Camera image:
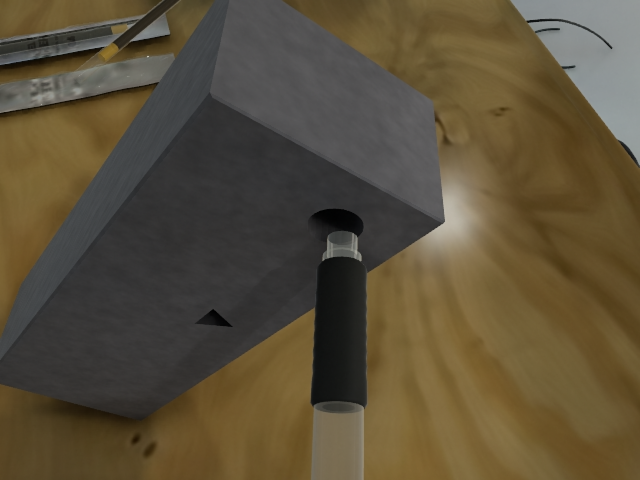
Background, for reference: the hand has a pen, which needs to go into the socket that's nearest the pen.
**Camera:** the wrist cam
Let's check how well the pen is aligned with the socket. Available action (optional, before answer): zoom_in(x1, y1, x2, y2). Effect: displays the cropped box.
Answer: zoom_in(220, 150, 500, 430)
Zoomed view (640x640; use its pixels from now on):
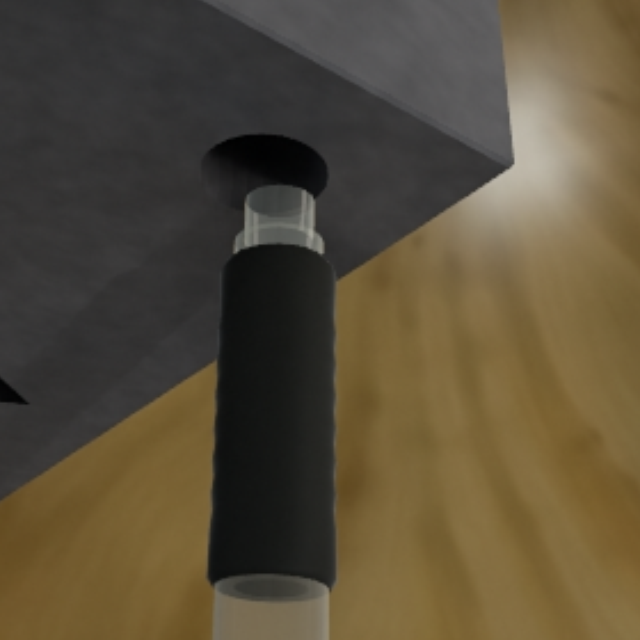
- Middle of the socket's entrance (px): (263, 175)
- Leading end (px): (279, 201)
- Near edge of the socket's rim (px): (263, 133)
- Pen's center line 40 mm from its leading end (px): (270, 625)
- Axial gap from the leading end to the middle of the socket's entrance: 2.9 mm

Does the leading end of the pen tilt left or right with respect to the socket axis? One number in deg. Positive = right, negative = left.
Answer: 0

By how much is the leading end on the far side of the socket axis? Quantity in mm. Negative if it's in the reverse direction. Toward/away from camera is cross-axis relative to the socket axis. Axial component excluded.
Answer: 0.3

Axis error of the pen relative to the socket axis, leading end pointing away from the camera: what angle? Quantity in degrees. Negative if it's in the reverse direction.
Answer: -8

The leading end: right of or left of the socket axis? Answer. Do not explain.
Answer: Right

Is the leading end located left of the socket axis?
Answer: No
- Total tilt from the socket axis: 8°
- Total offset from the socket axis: 1.7 mm
